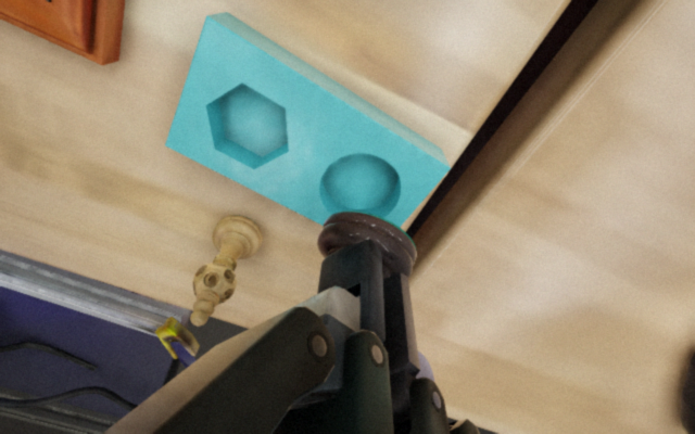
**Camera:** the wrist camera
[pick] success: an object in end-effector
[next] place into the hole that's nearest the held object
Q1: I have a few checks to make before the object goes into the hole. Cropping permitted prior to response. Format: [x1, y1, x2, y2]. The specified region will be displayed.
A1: [240, 80, 470, 310]
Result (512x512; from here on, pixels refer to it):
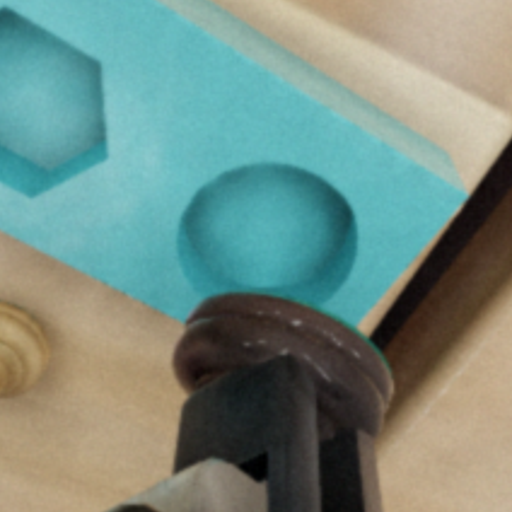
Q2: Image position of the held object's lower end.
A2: [290, 353]
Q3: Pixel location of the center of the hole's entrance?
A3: [267, 246]
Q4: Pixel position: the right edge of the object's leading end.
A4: [395, 387]
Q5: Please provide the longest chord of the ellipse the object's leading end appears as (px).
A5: 215 px
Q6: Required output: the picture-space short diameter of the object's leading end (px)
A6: 102 px
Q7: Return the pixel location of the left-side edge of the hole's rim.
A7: [176, 247]
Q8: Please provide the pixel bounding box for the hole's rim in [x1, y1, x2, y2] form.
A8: [177, 162, 357, 321]
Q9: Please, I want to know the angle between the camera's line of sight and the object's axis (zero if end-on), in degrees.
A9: 62 degrees
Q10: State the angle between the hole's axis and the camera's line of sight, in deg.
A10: 29 degrees
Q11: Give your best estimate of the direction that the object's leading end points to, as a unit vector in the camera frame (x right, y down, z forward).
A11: [0.38, -0.78, 0.50]
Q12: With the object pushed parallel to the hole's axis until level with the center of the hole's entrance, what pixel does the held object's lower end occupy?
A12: [286, 233]
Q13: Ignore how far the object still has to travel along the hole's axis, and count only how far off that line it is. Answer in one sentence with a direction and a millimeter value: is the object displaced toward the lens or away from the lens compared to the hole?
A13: It is displaced 3.3 mm toward the lens.
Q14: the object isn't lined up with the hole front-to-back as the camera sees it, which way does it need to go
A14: back, away from the camera
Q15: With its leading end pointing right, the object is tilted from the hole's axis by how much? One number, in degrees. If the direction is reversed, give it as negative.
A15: 21
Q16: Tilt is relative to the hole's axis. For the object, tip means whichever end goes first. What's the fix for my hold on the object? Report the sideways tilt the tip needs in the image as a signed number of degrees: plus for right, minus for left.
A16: -21°
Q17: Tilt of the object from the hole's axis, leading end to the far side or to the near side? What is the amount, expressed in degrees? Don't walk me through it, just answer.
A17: near side, 23 degrees
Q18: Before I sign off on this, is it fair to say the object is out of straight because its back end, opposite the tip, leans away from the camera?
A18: Yes
